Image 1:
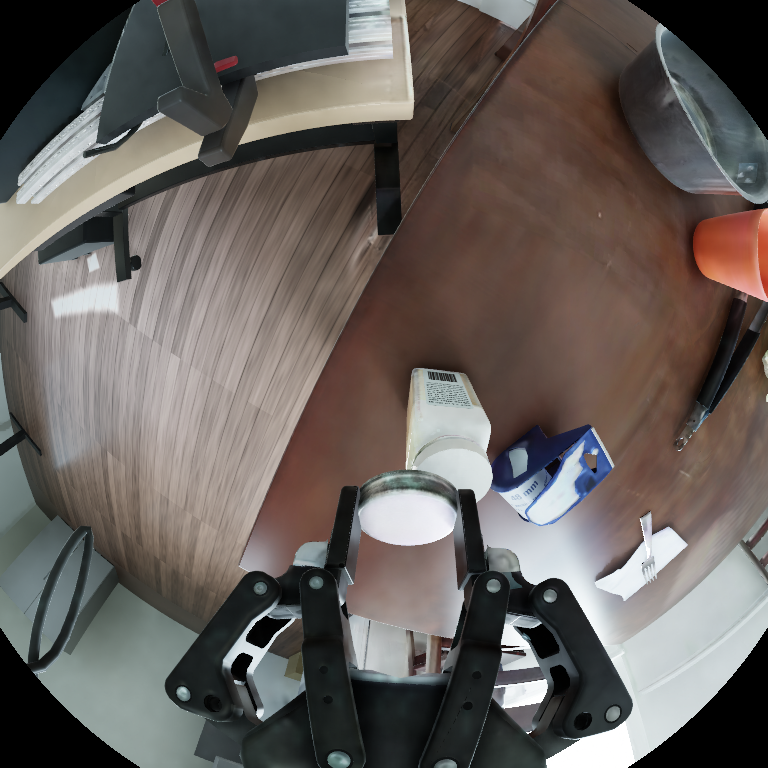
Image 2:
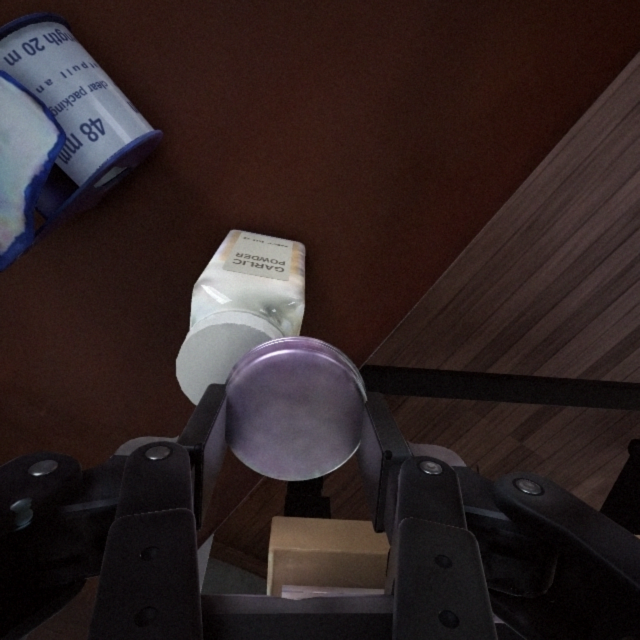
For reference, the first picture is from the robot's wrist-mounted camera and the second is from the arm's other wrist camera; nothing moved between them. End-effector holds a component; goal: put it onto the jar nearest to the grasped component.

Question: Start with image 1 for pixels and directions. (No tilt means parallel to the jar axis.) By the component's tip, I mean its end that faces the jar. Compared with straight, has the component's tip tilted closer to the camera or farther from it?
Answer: Closer to the camera.
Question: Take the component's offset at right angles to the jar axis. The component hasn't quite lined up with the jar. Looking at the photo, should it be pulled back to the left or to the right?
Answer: It should be pulled back to the right.
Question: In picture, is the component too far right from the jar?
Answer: No
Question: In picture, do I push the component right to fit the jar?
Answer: Yes
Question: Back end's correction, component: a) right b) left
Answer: a
